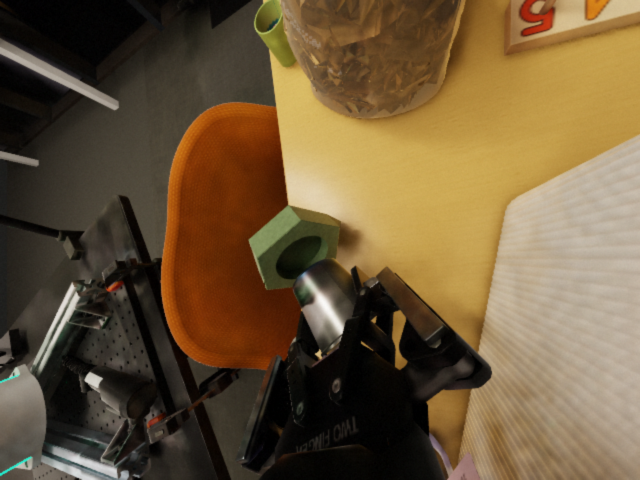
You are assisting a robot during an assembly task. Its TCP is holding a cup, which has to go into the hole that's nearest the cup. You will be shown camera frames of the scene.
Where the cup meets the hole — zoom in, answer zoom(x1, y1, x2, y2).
zoom(240, 210, 380, 350)
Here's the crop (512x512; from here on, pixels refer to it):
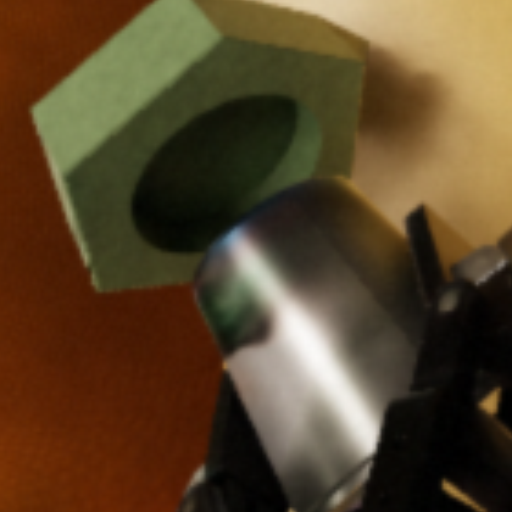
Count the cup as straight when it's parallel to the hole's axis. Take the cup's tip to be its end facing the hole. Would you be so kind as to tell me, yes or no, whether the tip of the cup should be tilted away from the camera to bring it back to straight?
Yes
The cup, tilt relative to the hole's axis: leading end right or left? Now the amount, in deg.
1° left
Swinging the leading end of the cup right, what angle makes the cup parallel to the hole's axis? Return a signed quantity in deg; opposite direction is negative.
1
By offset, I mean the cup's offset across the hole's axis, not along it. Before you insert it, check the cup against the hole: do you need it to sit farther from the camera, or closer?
Closer
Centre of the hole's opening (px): [232, 179]
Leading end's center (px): [273, 237]
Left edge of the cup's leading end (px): [194, 293]
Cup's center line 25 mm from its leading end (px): [324, 310]
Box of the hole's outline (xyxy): [132, 94, 320, 253]
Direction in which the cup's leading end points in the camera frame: [-0.55, -0.68, 0.48]
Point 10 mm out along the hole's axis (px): [249, 204]
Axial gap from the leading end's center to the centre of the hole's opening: 10.7 mm
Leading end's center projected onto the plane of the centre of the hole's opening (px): [255, 210]
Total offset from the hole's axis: 18.7 mm
